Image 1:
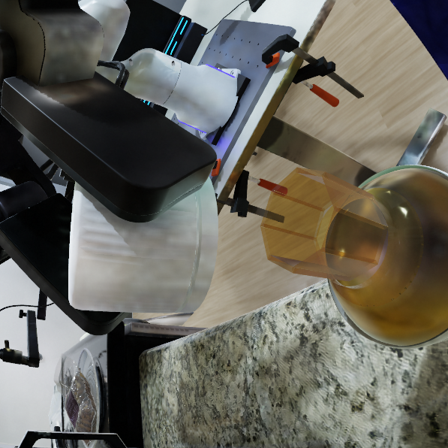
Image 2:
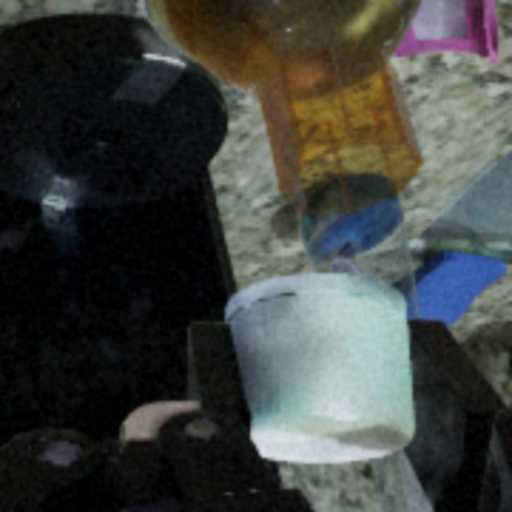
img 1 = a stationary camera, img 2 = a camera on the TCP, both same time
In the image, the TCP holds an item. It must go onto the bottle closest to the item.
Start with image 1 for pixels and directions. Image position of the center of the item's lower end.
(187, 239)
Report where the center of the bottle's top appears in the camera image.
(295, 218)
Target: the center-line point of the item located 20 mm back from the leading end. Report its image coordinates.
(94, 232)
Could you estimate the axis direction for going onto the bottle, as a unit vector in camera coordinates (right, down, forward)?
[0.81, 0.24, 0.54]
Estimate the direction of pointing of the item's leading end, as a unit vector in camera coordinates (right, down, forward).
[0.88, 0.10, 0.46]
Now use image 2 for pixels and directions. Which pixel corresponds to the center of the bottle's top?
(351, 179)
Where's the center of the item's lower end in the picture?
(314, 309)
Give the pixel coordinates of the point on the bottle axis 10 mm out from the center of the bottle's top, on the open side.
(363, 225)
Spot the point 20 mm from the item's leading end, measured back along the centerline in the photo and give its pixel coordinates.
(316, 416)
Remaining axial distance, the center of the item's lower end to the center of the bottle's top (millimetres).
24 mm
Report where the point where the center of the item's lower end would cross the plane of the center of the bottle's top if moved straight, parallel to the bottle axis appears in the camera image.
(289, 193)
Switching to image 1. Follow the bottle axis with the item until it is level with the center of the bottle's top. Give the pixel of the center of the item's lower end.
(272, 256)
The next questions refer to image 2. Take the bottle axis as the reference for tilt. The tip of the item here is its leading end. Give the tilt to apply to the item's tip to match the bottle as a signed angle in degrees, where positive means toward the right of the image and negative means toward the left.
-10°
